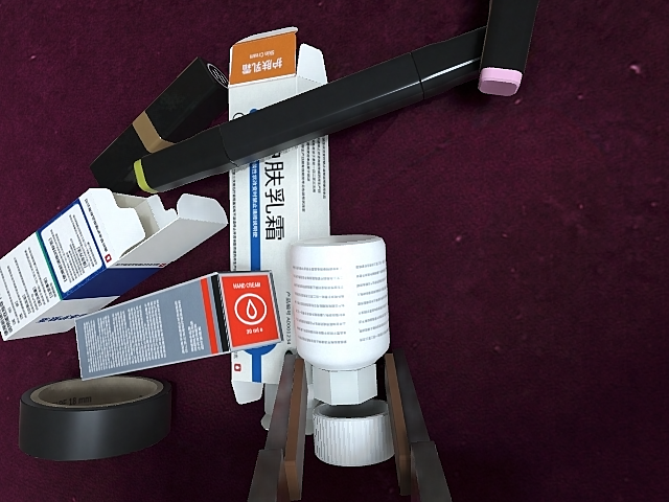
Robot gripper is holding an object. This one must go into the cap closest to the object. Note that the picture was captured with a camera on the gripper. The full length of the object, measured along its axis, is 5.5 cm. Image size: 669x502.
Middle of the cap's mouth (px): (353, 408)
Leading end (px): (345, 391)
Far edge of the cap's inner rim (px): (352, 399)
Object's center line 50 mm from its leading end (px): (337, 254)
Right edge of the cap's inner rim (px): (389, 406)
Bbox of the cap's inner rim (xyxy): [317, 399, 388, 418]
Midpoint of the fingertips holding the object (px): (345, 372)
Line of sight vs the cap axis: 76 deg
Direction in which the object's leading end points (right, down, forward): [0.06, 0.99, 0.11]
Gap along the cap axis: 5.4 mm
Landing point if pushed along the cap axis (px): (346, 406)

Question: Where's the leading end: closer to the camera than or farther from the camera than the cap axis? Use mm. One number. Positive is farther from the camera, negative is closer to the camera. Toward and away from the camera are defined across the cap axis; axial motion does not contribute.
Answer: +2.1

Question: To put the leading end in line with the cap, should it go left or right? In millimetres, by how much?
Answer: Right, 2.5 mm

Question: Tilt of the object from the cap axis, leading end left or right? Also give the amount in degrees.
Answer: 0 deg

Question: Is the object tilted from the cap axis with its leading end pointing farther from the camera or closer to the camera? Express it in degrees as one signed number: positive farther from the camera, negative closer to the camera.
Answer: +9

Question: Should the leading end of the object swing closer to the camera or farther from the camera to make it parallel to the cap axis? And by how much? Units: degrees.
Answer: Closer, 9 deg
